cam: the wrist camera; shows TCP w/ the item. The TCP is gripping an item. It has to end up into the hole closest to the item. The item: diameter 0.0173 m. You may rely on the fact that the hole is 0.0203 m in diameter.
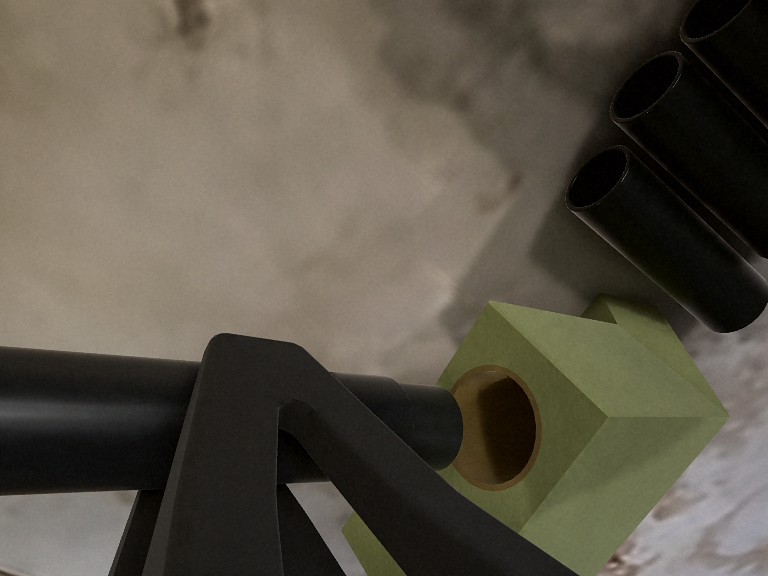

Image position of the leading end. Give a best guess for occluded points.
(433, 427)

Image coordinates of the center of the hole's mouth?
(488, 426)

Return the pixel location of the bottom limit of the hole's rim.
(491, 484)

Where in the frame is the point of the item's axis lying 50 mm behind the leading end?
(168, 422)

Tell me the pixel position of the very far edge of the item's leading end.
(405, 428)

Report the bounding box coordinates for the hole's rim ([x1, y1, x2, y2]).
[446, 371, 535, 484]

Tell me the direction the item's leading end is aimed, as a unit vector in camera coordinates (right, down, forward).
[0.77, 0.14, 0.62]

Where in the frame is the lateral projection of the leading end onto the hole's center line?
(461, 427)

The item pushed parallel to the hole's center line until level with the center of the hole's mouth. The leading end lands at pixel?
(461, 427)

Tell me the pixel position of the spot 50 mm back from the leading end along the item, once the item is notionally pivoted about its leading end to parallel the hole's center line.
(180, 431)

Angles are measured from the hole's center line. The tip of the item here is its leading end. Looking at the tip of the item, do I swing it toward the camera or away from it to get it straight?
Away

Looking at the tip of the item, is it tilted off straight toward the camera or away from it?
Toward

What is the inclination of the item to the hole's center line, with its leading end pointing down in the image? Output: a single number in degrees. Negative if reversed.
1

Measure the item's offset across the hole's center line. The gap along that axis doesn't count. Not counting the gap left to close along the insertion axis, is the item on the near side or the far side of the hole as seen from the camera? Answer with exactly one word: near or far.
far

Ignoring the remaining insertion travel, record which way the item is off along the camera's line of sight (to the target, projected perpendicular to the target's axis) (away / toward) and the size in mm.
Away, 6.5 mm

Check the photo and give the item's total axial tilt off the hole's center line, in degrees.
5 degrees
